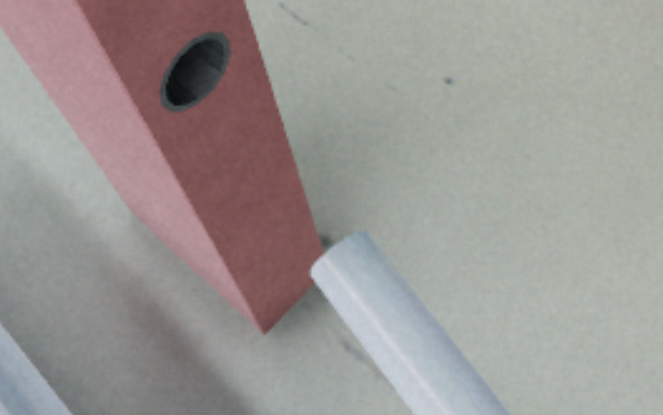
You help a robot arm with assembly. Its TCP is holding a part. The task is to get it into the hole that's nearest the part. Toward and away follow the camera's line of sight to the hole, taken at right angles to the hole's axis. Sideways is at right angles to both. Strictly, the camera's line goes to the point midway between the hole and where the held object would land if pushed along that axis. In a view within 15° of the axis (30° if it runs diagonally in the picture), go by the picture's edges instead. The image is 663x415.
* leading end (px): (337, 251)
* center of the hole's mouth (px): (195, 72)
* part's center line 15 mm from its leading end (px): (425, 366)
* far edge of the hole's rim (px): (211, 86)
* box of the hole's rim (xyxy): [166, 38, 224, 105]
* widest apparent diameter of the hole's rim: 78 px
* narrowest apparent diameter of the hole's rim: 42 px
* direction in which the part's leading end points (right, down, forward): [-0.58, -0.75, 0.32]
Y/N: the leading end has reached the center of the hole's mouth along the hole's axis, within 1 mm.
no
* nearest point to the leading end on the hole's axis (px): (356, 200)
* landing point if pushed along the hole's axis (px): (185, 124)
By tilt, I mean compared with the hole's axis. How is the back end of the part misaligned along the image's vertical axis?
Tilted down
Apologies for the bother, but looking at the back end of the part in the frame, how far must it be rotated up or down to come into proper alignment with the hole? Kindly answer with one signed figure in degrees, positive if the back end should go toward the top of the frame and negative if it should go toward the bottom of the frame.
+13°
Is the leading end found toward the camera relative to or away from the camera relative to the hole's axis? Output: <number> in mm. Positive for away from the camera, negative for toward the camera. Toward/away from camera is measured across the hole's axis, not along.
5.5
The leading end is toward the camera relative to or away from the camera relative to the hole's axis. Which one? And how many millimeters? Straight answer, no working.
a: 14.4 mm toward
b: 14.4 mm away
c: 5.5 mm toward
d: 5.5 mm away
d
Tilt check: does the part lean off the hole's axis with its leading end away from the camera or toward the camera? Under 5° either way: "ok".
toward
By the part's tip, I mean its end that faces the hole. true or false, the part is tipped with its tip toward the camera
true
